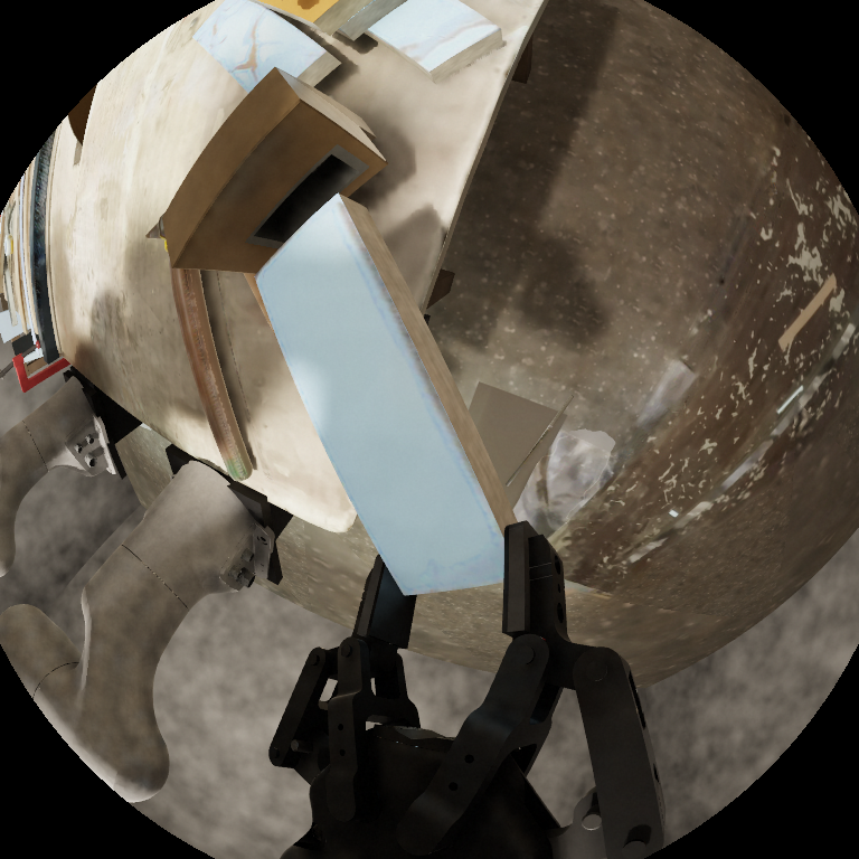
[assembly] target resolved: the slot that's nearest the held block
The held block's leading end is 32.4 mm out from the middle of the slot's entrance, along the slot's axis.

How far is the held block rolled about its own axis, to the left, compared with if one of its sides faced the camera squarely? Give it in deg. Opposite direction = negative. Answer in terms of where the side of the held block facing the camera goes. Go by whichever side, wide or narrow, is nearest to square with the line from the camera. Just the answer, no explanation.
+33
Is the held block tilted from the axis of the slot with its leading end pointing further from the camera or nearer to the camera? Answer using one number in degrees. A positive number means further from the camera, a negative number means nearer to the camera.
-1
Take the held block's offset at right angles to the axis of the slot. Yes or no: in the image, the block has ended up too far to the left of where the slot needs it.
Yes
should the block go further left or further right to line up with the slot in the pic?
further right
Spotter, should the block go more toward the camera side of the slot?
No
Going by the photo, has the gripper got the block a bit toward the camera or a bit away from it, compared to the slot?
A bit toward the camera, 14 mm.
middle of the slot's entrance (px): [305, 202]
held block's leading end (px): [307, 240]
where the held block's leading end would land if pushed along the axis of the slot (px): [283, 192]
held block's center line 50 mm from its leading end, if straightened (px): [360, 342]
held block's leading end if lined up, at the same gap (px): [330, 248]
